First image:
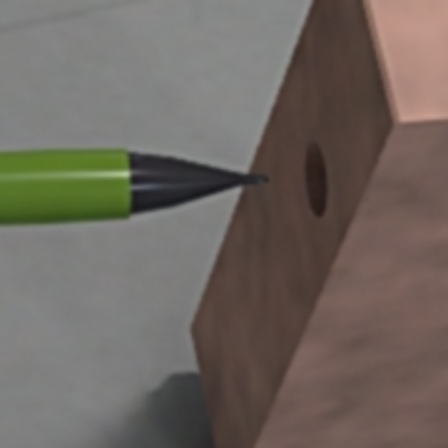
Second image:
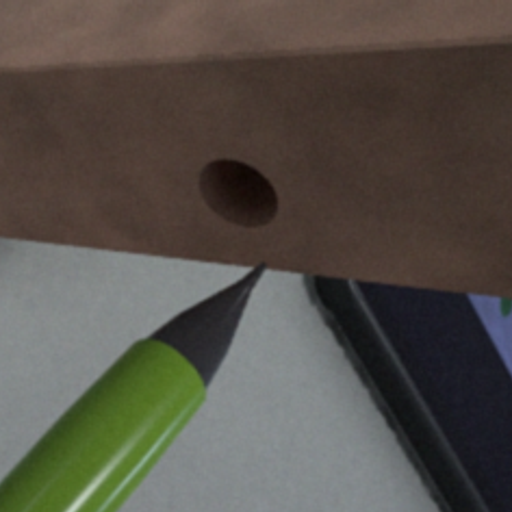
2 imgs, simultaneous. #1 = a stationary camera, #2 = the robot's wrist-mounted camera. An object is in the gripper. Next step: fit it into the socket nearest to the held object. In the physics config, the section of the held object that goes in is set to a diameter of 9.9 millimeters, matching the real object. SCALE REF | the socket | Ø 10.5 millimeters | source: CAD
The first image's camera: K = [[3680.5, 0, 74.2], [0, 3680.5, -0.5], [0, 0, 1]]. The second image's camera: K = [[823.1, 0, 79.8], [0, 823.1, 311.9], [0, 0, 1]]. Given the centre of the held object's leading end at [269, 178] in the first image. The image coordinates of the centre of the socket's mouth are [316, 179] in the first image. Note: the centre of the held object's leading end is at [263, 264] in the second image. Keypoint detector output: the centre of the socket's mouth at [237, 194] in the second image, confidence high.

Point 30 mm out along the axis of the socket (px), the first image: [100, 197]
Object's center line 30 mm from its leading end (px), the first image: [44, 187]
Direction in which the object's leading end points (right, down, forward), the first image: [1.00, -0.04, 0.09]
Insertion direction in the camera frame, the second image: [0.52, -0.70, 0.48]
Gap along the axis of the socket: 8.5 mm
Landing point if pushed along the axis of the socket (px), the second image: [293, 216]
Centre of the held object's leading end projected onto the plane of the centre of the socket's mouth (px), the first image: [330, 173]
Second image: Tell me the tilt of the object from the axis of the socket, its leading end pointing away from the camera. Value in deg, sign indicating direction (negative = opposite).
1.2
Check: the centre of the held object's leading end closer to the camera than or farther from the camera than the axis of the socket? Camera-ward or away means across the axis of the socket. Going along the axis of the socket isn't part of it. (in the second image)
Closer
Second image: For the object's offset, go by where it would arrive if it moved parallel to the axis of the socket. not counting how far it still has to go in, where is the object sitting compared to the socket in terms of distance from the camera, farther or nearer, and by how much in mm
nearer, 1.9 mm
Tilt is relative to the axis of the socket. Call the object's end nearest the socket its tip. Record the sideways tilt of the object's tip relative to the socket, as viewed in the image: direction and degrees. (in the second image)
Right, 7.6°
